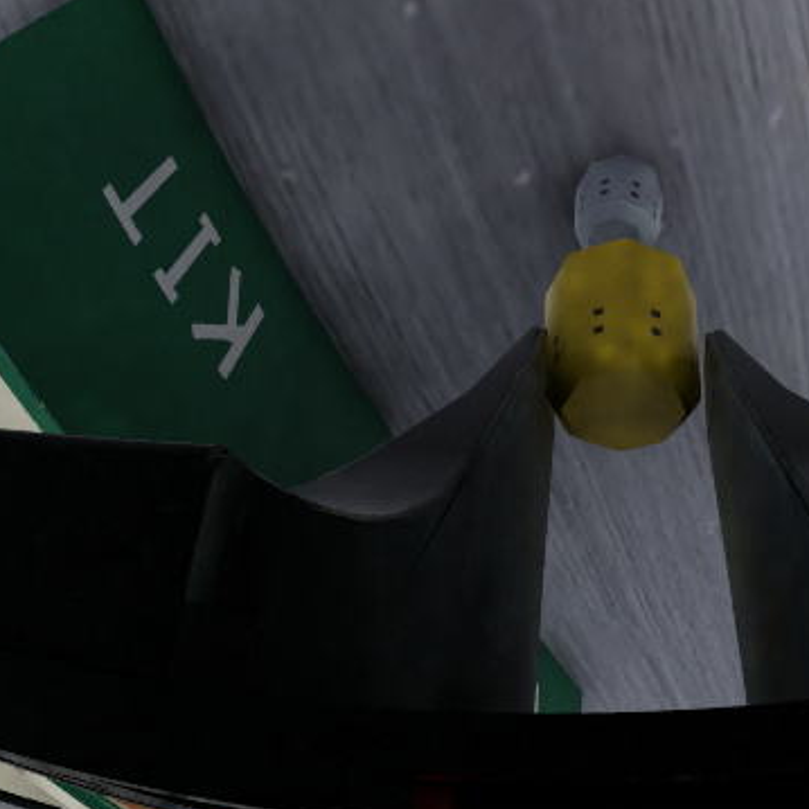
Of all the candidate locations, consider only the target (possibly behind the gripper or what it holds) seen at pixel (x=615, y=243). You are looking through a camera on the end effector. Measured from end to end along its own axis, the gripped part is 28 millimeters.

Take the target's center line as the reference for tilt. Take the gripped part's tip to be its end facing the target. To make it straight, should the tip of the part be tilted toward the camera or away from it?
The tip should be tilted 5° away from the camera.

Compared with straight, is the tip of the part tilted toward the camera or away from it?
The tip is tilted 5° toward the camera.

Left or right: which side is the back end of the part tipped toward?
Right

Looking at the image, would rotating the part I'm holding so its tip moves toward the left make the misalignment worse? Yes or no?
Yes

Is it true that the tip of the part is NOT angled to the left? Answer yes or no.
no

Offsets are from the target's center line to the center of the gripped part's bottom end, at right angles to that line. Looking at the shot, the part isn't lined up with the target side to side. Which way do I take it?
Left

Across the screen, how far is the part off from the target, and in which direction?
1.9 mm to the right
